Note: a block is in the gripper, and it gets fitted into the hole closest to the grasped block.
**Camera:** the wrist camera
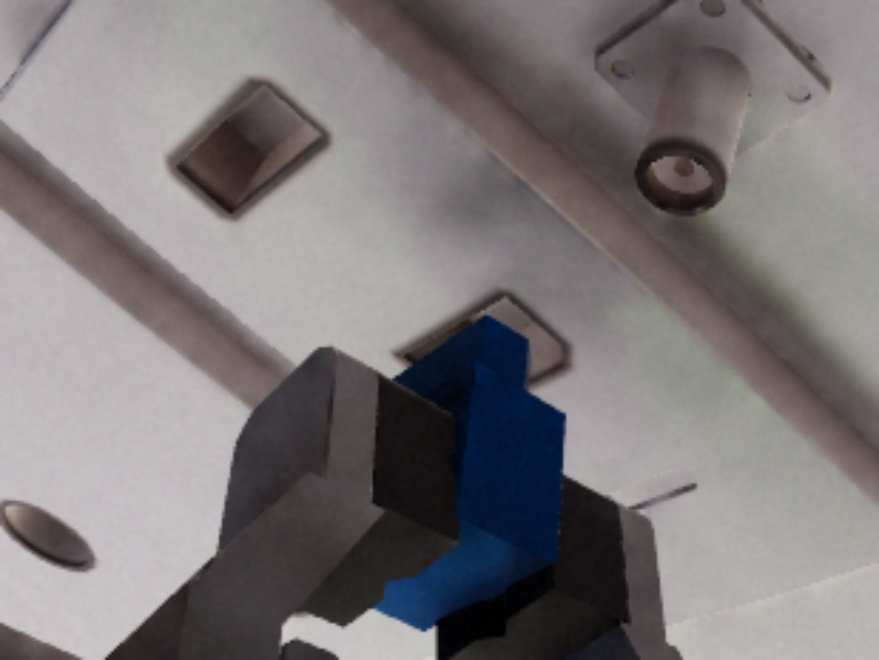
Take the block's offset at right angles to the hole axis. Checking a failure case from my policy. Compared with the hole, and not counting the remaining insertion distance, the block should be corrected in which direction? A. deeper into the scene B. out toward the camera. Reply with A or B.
A
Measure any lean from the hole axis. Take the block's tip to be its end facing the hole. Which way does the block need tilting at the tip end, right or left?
Right
